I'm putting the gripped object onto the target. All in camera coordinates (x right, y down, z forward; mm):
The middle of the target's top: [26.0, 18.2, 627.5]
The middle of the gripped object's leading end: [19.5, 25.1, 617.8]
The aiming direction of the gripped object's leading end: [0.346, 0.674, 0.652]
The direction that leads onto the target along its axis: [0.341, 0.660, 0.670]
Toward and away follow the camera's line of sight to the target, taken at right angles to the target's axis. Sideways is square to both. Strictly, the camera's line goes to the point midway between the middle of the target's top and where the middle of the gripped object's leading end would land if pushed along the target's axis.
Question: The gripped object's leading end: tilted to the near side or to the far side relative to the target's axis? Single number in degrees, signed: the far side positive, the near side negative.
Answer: -1.3
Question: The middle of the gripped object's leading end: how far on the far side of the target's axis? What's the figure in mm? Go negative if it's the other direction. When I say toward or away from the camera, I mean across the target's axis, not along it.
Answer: -9.5
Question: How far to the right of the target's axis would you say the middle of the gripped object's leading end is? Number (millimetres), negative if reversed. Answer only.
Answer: -8.7
